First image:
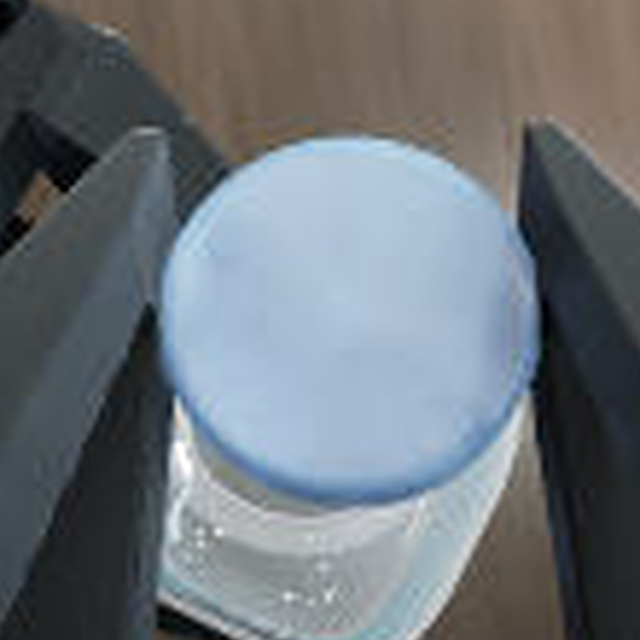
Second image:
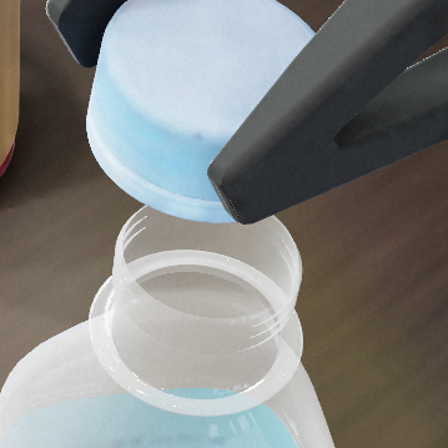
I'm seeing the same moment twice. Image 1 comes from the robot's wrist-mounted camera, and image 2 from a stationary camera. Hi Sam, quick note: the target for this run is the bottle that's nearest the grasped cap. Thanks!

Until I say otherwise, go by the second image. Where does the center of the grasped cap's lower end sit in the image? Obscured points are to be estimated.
(198, 140)
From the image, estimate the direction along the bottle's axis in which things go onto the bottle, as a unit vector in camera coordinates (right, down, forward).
[-0.15, 0.65, 0.75]
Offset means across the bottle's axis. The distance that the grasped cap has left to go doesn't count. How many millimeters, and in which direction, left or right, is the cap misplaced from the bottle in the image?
4.6 mm, left
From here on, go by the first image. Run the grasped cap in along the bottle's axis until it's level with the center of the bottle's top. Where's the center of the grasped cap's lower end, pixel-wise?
(342, 376)
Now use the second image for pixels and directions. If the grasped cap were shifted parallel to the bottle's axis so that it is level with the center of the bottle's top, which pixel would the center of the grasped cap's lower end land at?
(180, 244)
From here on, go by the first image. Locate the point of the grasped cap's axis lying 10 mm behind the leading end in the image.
(350, 323)
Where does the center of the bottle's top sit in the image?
(304, 399)
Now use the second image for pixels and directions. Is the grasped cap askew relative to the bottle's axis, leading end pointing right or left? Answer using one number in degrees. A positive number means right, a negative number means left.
-3
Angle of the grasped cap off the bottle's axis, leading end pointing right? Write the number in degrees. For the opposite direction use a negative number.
-3
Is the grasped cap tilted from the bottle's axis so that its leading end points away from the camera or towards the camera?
away
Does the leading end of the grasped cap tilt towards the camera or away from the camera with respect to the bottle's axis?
away
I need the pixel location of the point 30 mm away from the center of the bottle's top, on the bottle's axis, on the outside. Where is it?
(242, 94)
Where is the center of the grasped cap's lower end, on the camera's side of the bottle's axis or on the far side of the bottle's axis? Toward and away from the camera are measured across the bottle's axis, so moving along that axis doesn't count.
far side
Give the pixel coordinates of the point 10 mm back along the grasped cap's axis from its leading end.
(213, 86)
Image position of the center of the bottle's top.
(211, 254)
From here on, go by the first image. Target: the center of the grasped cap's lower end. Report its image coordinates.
(352, 342)
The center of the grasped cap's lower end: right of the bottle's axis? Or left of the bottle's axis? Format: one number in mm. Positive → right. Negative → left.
3.8
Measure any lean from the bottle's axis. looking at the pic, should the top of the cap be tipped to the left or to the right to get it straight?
right
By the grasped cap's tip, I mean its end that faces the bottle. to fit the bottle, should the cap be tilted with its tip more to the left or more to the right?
left
